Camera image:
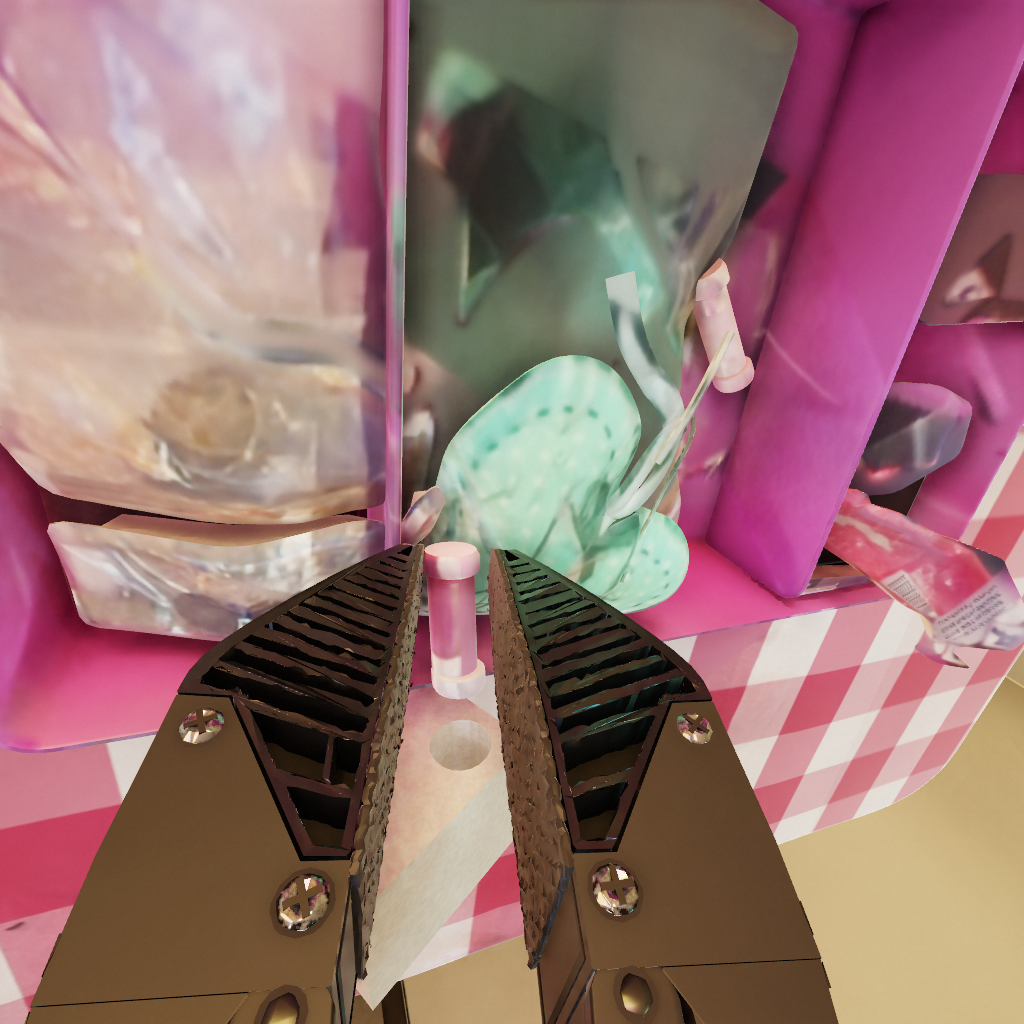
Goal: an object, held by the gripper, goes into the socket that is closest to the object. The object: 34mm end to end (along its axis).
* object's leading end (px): (458, 685)
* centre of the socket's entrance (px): (460, 743)
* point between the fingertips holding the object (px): (456, 559)
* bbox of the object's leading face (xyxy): [432, 671, 485, 700]
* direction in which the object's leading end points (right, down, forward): [-0.02, 0.97, 0.23]
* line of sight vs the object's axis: 58°
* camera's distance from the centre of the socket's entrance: 14.7 cm
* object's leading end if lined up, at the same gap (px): (458, 686)
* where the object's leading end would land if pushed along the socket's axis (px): (460, 742)

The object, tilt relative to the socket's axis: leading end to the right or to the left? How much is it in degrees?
1° left

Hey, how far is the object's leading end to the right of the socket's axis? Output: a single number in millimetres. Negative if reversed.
0

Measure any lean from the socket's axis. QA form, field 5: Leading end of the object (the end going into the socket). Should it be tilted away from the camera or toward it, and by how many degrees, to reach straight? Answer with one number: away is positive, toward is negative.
14°

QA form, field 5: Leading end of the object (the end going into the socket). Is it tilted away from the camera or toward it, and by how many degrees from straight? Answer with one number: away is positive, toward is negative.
-14°

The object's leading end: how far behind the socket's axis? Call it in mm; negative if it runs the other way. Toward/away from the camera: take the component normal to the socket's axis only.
0
